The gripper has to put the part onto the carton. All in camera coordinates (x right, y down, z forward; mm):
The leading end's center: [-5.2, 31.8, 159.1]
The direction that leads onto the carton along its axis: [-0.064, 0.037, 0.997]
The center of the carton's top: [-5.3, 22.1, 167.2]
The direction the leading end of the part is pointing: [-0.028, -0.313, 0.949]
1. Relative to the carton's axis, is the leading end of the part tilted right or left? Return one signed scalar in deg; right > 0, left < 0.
+2
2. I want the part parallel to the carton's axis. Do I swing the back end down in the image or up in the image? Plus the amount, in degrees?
20° up
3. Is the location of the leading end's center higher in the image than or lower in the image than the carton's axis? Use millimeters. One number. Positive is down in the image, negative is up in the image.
+10.0
